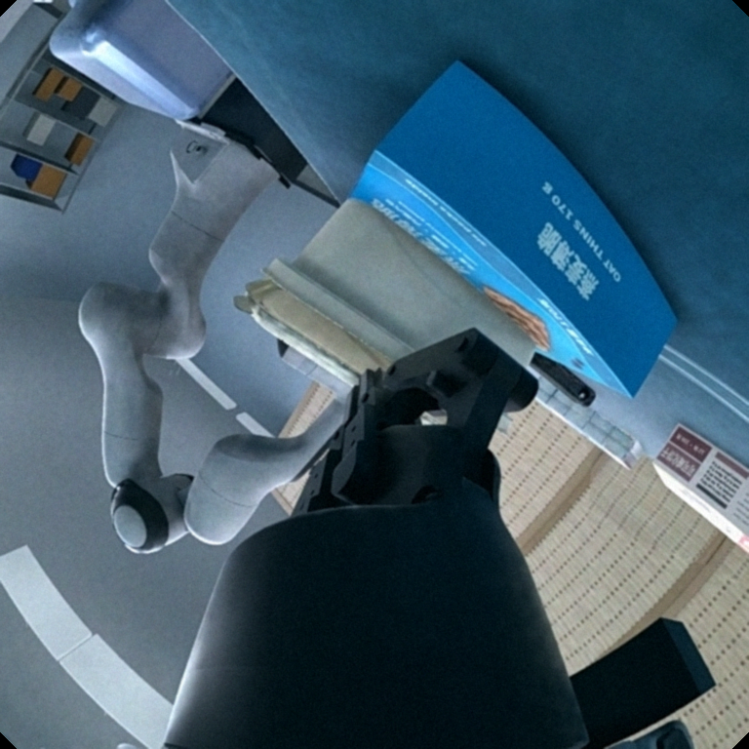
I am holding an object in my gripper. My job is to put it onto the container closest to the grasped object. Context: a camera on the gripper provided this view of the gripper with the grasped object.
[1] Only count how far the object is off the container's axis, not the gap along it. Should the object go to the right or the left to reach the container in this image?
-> The right
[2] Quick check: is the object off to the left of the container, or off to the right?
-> It's off to the left.
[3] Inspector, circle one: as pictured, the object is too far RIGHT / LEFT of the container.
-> Left
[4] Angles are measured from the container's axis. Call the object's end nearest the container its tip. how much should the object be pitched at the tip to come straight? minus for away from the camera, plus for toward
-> -6°
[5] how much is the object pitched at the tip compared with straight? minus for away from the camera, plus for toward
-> +6°
